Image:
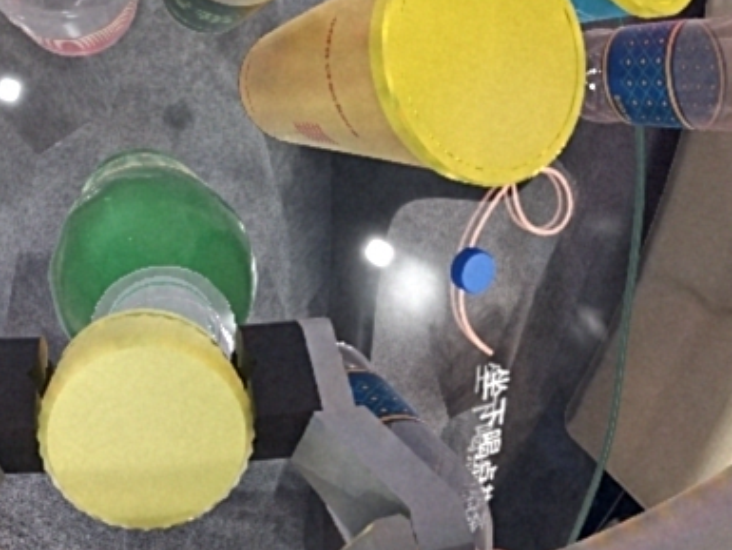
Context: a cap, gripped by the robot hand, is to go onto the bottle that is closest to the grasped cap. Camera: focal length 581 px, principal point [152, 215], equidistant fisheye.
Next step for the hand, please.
Swing the cap's rear end 10° farther from the camera, pivoting on its leading end. Shift the cap 4.9 mm right and 3.2 mm farther from the camera. Then push it straight on.
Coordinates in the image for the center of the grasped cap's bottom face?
[143, 399]
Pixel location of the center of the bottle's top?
[168, 370]
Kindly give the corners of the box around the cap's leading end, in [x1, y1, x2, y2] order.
[51, 309, 235, 482]
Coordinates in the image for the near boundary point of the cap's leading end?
[132, 309]
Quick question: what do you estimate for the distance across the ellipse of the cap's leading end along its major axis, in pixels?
185
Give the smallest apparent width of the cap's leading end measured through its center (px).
173
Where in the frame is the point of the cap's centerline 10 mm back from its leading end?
[145, 419]
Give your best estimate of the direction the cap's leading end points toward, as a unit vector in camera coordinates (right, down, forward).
[-0.03, 0.00, 1.00]
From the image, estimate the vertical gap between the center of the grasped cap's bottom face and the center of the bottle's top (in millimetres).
17.2
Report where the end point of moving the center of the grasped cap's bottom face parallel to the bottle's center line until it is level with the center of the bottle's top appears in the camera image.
[141, 358]
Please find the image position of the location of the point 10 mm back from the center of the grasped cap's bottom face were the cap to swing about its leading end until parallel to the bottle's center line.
[145, 430]
